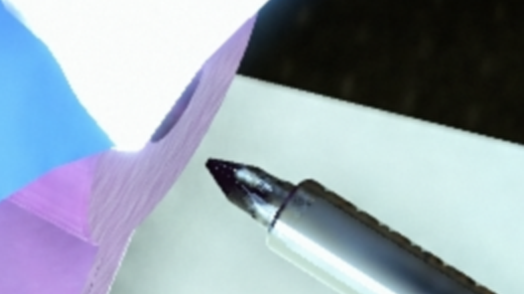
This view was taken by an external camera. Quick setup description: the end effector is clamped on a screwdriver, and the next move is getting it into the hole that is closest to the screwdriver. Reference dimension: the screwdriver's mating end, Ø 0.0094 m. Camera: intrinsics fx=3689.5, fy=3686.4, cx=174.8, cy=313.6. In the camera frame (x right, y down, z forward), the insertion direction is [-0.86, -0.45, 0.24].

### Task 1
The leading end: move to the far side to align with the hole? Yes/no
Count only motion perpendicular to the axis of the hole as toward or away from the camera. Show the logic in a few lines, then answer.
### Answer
Leading end at (207, 161), hole at (178, 89)
Gap along the axis ≈ 6.0 mm
Pushed straight in, it lands at (163, 138)
Its miss has a component of 8.2 px to the far side
Scale that way ≈ 2.31 px/mm
Offset = 8.2 / 2.31 = 3.5 mm
Final answer: no
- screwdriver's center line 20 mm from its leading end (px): (351, 252)
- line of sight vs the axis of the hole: 74°
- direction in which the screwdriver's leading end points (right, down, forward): [-0.82, -0.53, 0.22]
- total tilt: 5°
